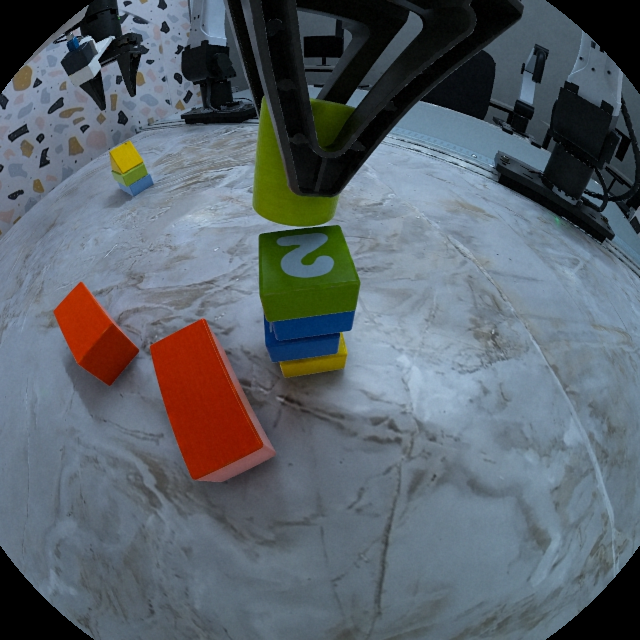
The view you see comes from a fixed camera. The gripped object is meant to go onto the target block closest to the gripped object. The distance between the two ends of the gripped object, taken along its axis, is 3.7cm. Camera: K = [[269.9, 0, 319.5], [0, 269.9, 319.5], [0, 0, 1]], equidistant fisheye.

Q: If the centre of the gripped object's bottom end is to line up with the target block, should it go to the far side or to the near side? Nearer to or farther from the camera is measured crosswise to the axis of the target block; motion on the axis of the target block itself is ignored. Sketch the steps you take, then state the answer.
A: Lower end at (293, 207), target block at (304, 253)
Gap along the axis ≈ 5.4 mm
Pushed straight on, it lands at (294, 220)
Its miss has a component of 33.8 px to the far side
Scale that way ≈ 1.84 px/mm
Offset = 33.8 / 1.84 = 18.4 mm
Answer: Near side

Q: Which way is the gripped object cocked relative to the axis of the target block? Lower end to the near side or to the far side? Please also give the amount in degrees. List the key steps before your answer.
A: If it were straight, the gripped object would be seen about 58° from end-on
It's seen about 65° from end-on
Its rear end leans 65 - 58 = 7° to the far side, so its lower end points to the near side
Answer: Near side, 7 degrees

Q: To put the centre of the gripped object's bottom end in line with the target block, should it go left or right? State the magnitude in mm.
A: Right, 2.6 mm

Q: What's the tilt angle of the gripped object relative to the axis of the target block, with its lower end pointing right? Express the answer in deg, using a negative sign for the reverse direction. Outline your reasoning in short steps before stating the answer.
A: Lower end at (293, 207)
30 mm back along its center line: (308, 122)
If it were straight, that would be at (288, 123)
The difference has a component of 20.2 px right
At about 3.49 px/mm, that's 20.2 / 3.49 = 5.8 mm
Its rear end leans asin(5.8 / 30) = 11° that way, so its lower end points left
Answer: -11

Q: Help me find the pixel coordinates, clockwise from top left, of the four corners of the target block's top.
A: (257, 232), (340, 222), (363, 281), (259, 296)

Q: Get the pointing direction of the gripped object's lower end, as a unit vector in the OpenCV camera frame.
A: [-0.18, 0.65, 0.74]

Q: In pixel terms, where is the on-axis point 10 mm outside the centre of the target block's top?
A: (303, 227)

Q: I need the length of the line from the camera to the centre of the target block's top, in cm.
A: 8.3 cm
